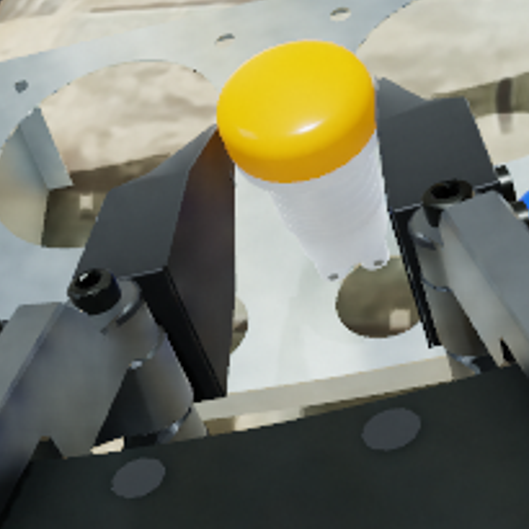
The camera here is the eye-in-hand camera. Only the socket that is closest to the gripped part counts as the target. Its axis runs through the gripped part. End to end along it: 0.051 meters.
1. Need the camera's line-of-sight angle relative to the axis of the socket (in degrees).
35.3
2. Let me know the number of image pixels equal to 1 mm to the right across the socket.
4.7
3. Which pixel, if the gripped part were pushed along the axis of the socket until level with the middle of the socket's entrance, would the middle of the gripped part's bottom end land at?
(367, 292)
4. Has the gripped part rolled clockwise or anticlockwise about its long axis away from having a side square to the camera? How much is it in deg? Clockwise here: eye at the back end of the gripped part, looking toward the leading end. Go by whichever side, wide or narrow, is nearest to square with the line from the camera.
4.0° clockwise
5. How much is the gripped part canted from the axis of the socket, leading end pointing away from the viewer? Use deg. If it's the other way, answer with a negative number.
1.1
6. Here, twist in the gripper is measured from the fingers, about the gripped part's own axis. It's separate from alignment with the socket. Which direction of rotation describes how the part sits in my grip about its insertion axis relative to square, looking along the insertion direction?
Counterclockwise
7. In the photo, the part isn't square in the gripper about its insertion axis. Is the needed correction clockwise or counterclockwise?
Clockwise
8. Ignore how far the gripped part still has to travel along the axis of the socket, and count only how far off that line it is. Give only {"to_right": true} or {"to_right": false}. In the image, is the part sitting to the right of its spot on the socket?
{"to_right": false}
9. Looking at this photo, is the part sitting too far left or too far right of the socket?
It's sitting too far left.
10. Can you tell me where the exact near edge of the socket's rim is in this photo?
(400, 334)
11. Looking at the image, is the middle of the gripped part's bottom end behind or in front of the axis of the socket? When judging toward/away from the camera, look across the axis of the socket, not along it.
Behind
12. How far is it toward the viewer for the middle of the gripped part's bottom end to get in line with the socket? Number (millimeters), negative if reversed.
2.4
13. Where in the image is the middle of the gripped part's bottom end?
(352, 256)
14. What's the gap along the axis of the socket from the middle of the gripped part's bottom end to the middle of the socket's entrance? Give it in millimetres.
13.6 mm
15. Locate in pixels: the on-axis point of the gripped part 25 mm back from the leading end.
(323, 179)
